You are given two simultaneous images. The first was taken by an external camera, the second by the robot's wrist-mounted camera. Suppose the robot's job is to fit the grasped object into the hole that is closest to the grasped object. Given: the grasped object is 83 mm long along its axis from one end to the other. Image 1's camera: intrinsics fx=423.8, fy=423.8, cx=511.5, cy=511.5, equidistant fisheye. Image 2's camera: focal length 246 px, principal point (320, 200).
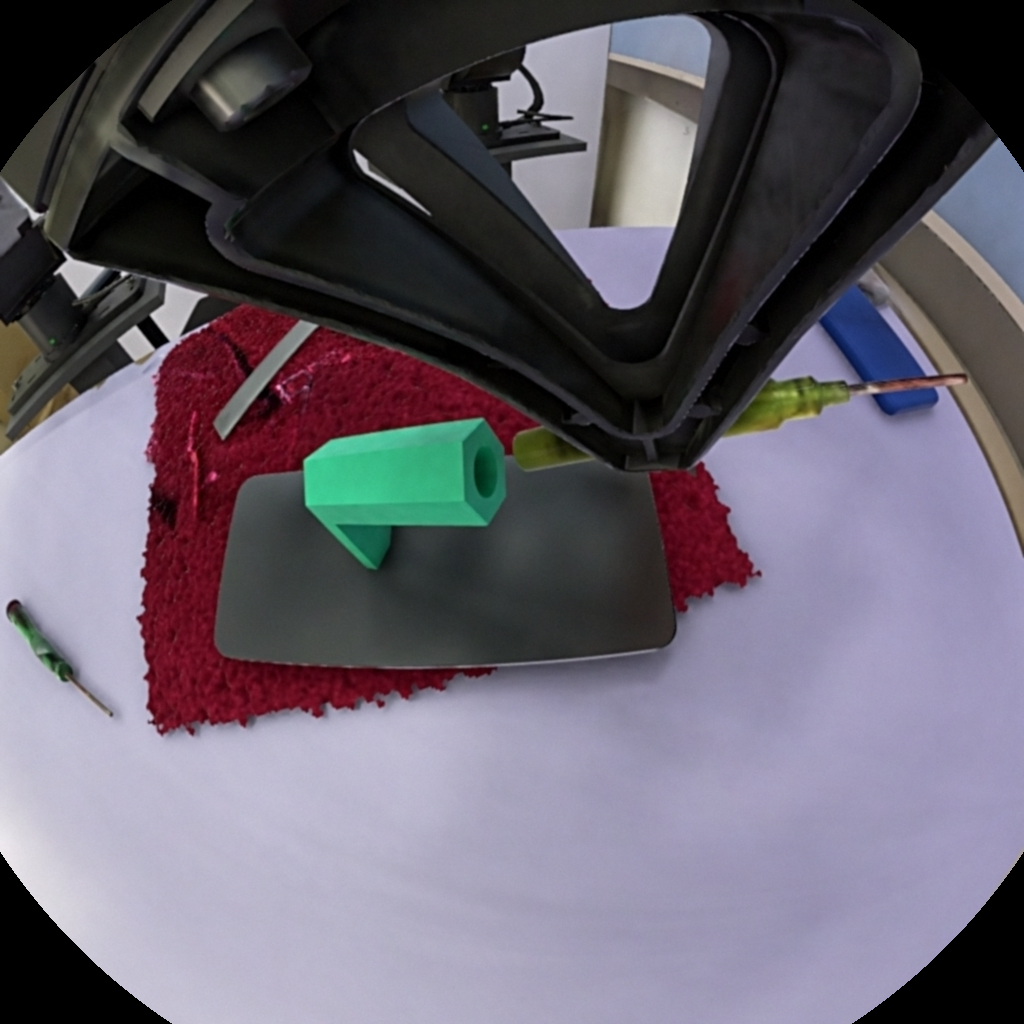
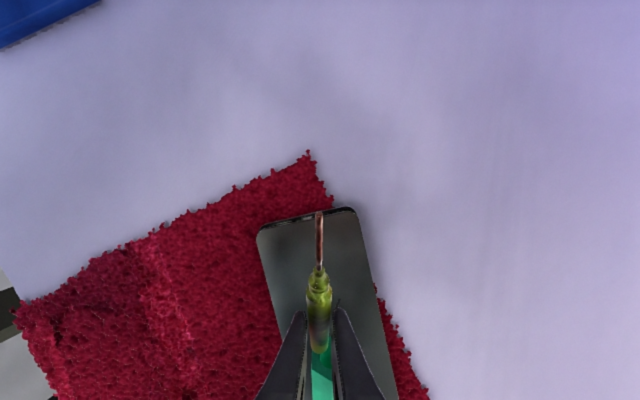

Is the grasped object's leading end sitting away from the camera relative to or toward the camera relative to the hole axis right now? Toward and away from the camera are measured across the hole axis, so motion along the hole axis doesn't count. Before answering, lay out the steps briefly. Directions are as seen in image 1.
Image 1: leading end at (523, 451), hole at (486, 471)
Image 2: leading end at (319, 344), hole at (331, 357)
Let g be the gap along the axis, d the offset away from image 1's camera, and s the offset downward in image 1
s ≈ -3.4 mm
In image 1 it looks 7.6 mm out along the axis: 0.89 g + 0.45 d + 0.01 s = 7.6
In image 2 it looks -5.5 mm across the axis (right is positive): -0.6 d + 0.8 s = -5.5
Solving: g = 6.2 mm, d = 4.6 mm
Final answer: Away
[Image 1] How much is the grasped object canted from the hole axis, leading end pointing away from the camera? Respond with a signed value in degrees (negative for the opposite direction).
12
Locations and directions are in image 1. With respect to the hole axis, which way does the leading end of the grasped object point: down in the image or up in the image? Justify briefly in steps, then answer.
Leading end at (523, 451)
50 mm back along its center line: (789, 400)
If it were straight, that would be at (785, 442)
The difference has a component of 37.9 px up in the image
At about 6.03 px/mm, that's 37.9 / 6.03 = 6.3 mm
Its back end leans asin(6.3 / 50) = 7° that way, so its leading end points down in the image
Final answer: Down
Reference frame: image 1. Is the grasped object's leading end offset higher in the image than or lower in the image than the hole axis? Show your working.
Leading end at (523, 451), hole at (486, 471)
Gap along the axis ≈ 6.2 mm
Pushed straight in, it lands at (495, 453)
Its miss has a component of 17.1 px up in the image
Scale that way ≈ 5.03 px/mm
Offset = 17.1 / 5.03 = 3.4 mm
Final answer: Higher
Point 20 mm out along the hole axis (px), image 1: (587, 466)
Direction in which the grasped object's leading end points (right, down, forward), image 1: [-0.80, 0.11, 0.58]
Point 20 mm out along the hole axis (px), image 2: (331, 328)
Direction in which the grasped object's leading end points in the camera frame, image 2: [0.00, 0.76, 0.65]
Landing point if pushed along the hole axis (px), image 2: (319, 352)
